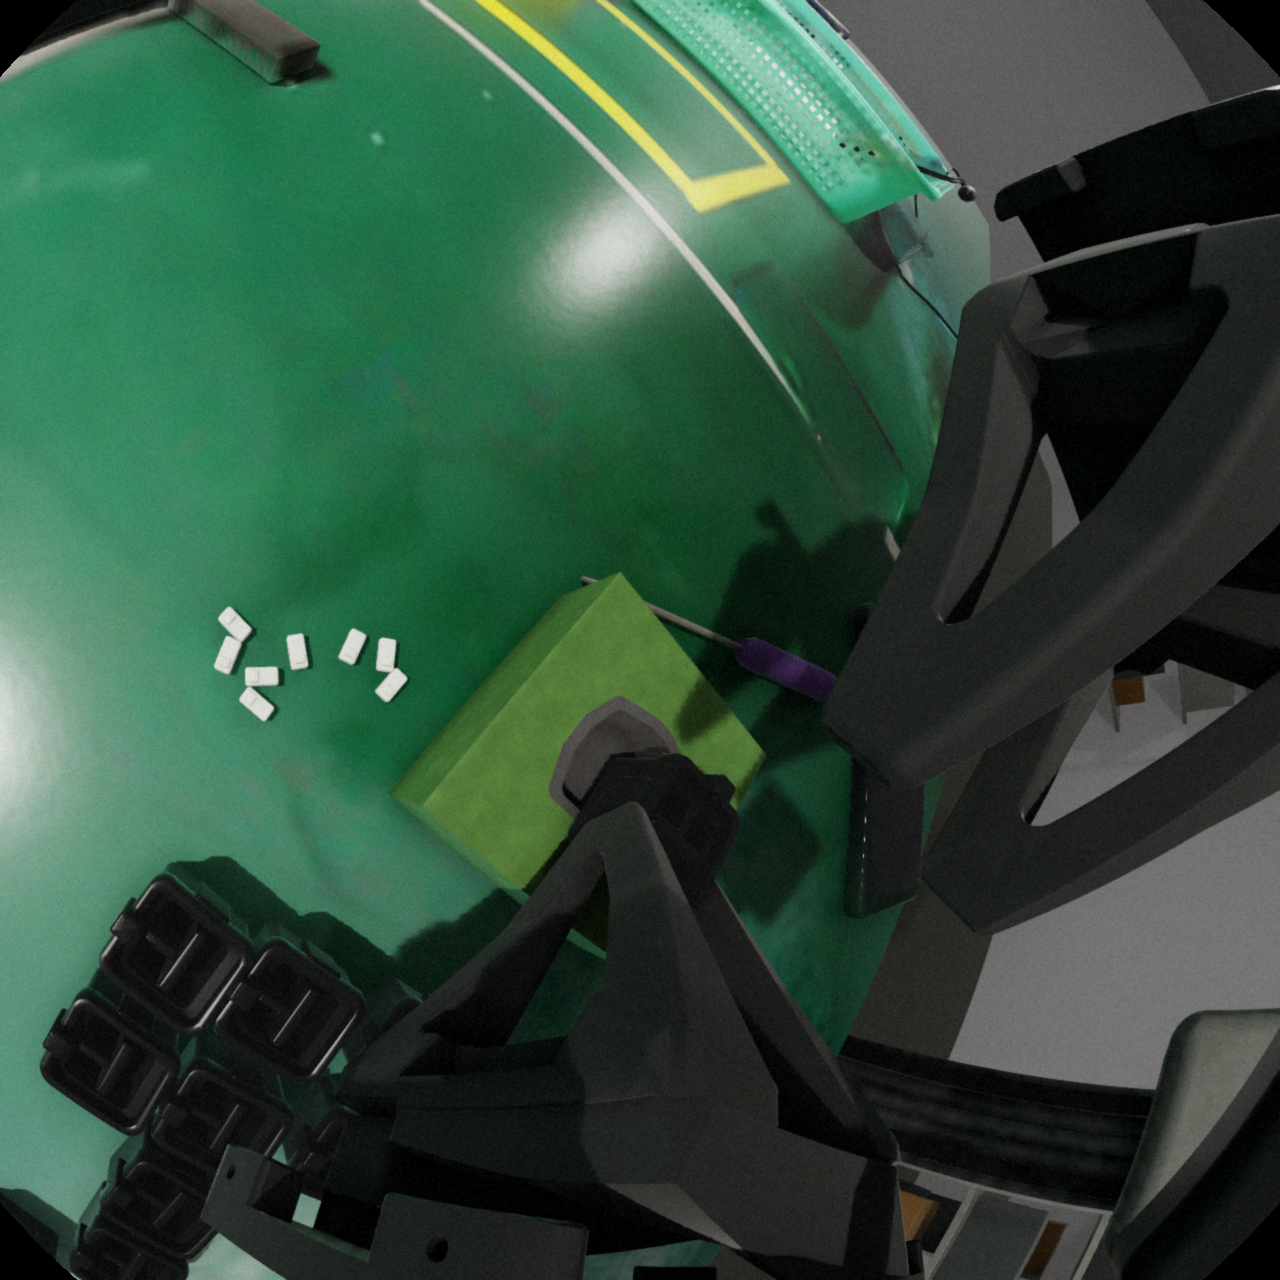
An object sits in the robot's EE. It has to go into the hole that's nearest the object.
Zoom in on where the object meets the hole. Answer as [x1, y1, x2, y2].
[440, 710, 820, 1090]
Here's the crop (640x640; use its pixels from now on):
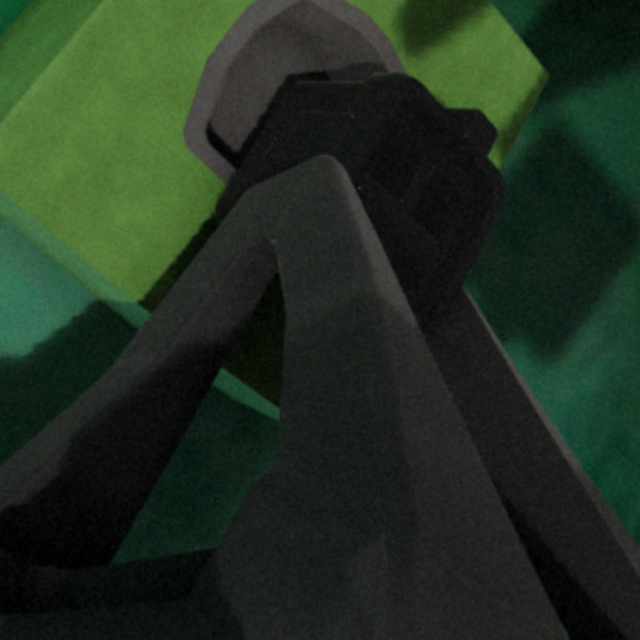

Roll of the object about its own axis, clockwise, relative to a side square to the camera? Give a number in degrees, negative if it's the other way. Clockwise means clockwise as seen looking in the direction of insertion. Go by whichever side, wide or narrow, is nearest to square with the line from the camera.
+28

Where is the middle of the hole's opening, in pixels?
(313, 122)

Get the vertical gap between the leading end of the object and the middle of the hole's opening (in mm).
1.8 mm

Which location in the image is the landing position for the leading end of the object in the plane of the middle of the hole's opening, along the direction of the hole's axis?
(301, 193)

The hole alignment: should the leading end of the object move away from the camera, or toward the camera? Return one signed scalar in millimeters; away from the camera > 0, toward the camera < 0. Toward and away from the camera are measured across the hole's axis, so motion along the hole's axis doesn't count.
+0.8

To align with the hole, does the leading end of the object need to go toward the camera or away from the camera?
away

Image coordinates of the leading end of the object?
(308, 194)

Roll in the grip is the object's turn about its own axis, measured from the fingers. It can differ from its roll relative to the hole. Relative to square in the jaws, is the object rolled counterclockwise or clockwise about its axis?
counterclockwise

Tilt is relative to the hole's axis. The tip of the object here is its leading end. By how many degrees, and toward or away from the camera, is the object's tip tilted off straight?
4 degrees, toward the camera.

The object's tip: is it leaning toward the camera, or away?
toward

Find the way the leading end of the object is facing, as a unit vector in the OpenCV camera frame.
[-0.66, 0.14, 0.73]

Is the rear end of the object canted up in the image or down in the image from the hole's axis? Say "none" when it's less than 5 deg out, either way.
none
